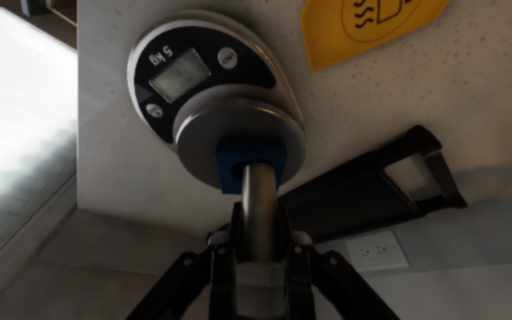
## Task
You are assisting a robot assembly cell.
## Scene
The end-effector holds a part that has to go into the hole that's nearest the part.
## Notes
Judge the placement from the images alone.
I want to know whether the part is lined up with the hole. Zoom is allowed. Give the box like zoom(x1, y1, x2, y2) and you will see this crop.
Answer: zoom(160, 120, 340, 300)
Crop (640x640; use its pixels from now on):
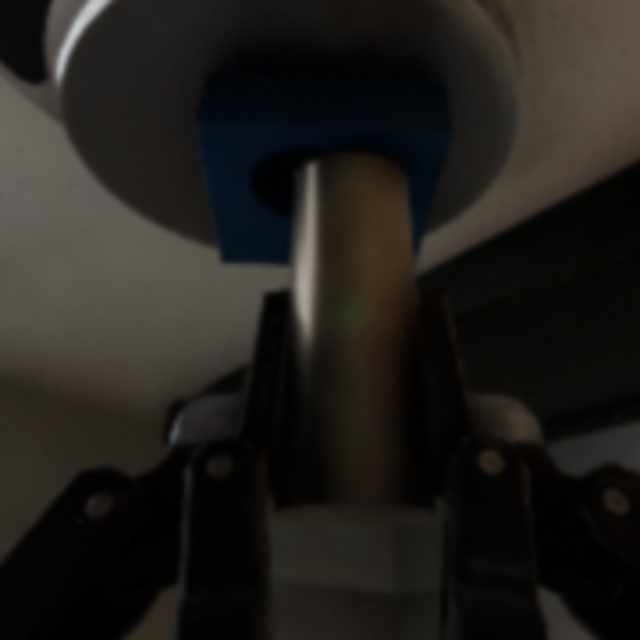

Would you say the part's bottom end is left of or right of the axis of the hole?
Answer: right

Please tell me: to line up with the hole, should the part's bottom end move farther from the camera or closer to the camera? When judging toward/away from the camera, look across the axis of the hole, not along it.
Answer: farther
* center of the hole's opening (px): [309, 186]
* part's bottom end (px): [351, 182]
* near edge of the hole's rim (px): [309, 146]
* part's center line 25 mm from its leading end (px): [352, 260]
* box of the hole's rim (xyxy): [250, 146, 368, 220]
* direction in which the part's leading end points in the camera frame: [0.00, -0.76, 0.65]
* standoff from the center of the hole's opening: 2 mm
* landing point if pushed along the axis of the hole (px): [351, 178]
